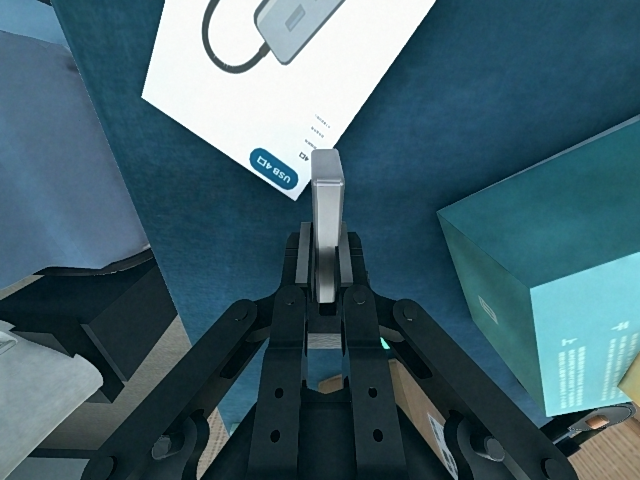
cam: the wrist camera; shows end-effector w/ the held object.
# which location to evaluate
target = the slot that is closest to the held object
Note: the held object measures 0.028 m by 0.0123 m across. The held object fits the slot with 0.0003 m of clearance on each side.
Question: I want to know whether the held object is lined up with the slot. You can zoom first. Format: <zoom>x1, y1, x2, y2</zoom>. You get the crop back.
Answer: <zoom>230, 150, 460, 380</zoom>
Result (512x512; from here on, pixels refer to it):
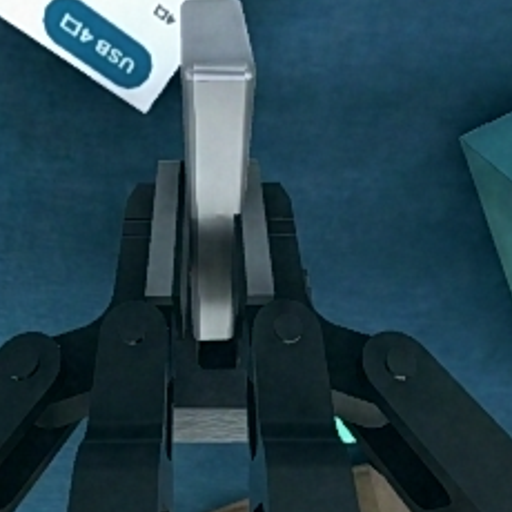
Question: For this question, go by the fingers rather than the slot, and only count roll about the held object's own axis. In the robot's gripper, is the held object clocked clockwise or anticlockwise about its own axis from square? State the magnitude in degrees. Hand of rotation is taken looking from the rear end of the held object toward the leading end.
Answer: 2° anticlockwise
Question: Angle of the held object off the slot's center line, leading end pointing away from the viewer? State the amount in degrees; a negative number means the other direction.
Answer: -1
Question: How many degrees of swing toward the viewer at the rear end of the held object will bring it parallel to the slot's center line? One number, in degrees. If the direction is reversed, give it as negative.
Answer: 1
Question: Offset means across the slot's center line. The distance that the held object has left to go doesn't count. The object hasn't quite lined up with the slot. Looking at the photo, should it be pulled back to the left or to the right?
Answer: It should be pulled back to the right.
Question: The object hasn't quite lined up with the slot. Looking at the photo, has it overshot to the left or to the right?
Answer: It has overshot to the left.
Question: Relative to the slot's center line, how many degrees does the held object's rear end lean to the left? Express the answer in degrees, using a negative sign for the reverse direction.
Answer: -1
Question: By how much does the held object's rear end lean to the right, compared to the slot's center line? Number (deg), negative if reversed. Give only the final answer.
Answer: 1
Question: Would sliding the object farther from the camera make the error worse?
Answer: Yes
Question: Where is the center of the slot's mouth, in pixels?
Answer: (217, 324)
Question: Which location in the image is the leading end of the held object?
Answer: (211, 302)
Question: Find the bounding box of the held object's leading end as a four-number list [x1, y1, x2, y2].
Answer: [191, 266, 233, 342]
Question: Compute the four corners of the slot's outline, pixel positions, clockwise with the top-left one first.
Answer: (197, 286), (235, 286), (239, 368), (196, 368)
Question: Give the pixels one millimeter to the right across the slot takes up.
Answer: 3.1
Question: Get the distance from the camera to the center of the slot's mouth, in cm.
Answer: 15.5 cm
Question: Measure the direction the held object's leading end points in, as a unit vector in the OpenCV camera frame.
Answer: [0.01, 0.68, 0.73]
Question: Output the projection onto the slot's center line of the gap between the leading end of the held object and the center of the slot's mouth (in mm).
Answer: 3.3
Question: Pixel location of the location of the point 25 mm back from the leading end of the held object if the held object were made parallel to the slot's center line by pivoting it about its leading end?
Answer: (210, 258)
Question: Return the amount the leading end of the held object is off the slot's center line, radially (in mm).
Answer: 6.5
